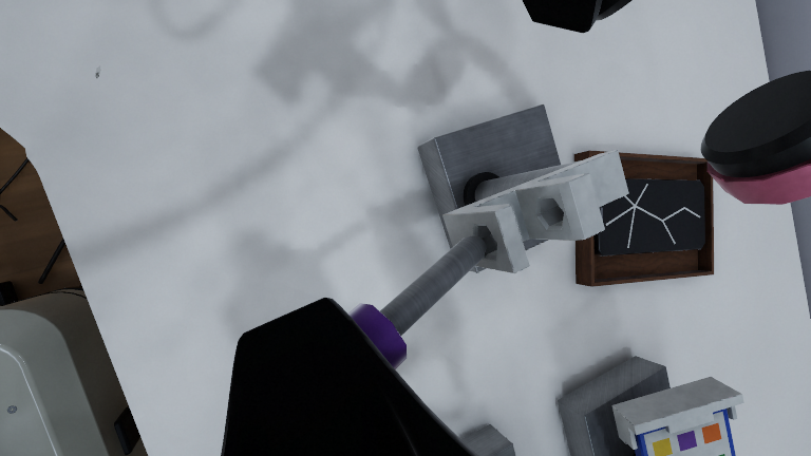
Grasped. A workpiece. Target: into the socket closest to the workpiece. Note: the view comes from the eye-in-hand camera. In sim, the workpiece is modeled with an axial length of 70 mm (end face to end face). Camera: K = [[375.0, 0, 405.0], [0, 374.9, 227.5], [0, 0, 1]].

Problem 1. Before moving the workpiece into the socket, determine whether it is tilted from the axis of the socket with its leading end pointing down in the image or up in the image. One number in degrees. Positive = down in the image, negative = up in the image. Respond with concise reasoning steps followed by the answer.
Leading end at [478, 243]
30 mm back along its center line: [406, 308]
If it were straight, that would be at [386, 283]
The difference has a component of 30.9 px down in the image
At about 3.9 px/mm, that's 30.9 / 3.9 = 7.9 mm
Its back end leans asin(7.9 / 30) = 15° that way, so its leading end points up in the image
So: -15

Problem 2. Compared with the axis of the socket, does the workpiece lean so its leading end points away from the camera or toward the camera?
Away
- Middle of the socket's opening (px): [484, 241]
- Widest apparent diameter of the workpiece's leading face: 24 px
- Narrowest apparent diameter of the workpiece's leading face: 14 px
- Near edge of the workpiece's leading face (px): [485, 239]
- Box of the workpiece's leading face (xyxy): [469, 233, 488, 252]
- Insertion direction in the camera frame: [0.88, -0.34, 0.33]
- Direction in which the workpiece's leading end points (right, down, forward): [0.70, -0.53, 0.48]
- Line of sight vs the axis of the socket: 61°
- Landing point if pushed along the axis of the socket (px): [483, 240]
